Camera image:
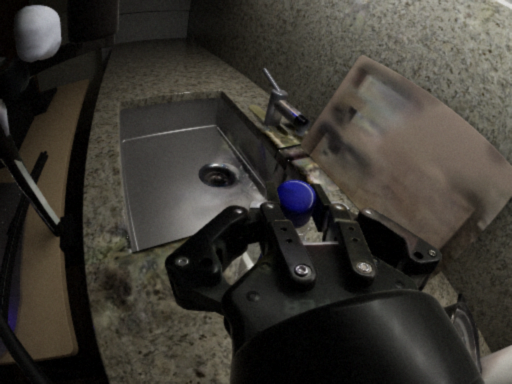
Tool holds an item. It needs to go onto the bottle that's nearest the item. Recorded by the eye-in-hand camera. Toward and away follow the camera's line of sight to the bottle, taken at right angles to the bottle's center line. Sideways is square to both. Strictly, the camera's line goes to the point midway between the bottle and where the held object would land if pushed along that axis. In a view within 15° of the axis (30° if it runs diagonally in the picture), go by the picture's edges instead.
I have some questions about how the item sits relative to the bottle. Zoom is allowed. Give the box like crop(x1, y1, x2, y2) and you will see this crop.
crop(270, 150, 370, 250)
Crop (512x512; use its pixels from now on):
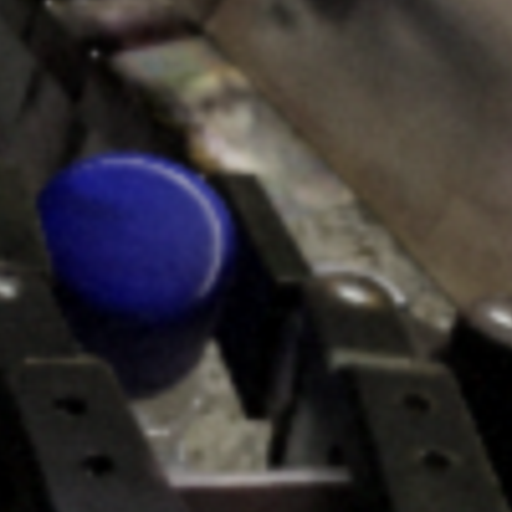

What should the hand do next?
Tilt the item's tail end 6° to the right and 12° further from the camera, pivoting on its lower end. Move the item 7 mm to the right. Then guide it straight on.
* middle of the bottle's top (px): (131, 370)
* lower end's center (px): (113, 315)
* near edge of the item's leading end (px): (72, 394)
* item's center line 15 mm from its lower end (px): (127, 260)
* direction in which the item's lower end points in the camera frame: [0.00, 0.59, 0.81]
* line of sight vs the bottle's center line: 42°
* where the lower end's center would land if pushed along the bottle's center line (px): (97, 347)
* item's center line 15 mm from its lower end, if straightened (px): (144, 250)
